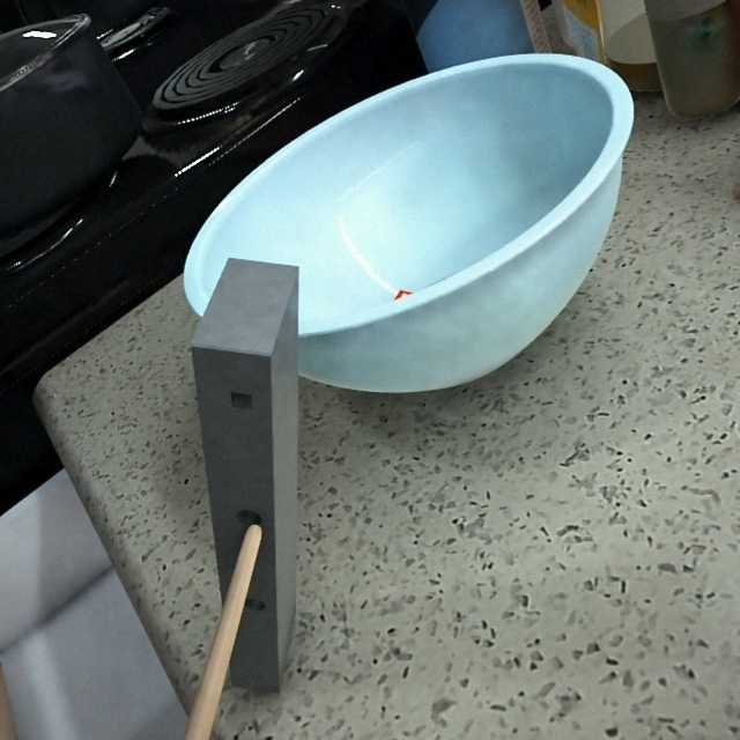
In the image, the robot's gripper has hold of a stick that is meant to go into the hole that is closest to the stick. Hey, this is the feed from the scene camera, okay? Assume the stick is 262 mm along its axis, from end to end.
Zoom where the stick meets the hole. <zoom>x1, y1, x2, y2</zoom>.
<zoom>170, 490, 360, 680</zoom>
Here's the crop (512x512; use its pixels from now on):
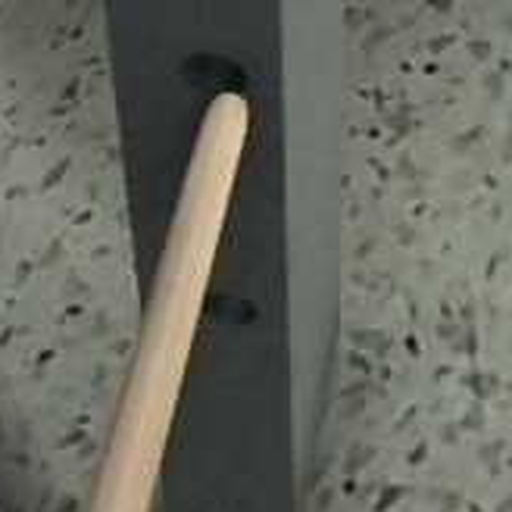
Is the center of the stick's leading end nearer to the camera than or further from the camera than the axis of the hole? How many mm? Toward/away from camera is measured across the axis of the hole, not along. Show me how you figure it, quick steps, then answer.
Leading end at (233, 95), hole at (214, 75)
Gap along the axis ≈ 4.7 mm
Pushed straight in, it lands at (245, 50)
Its miss has a component of 31.2 px nearer to the camera
Scale that way ≈ 6.65 px/mm
Offset = 31.2 / 6.65 = 4.7 mm
So: 4.7 mm nearer
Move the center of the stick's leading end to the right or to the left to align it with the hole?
Left
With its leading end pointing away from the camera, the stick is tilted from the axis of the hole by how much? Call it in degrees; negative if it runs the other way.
-24
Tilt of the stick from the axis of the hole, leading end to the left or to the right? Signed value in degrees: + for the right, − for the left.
1
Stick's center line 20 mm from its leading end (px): (165, 333)
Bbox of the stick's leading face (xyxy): [214, 89, 252, 101]
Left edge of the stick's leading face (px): (214, 90)
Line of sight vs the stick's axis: 80°
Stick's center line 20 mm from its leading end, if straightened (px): (176, 305)
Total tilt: 24°
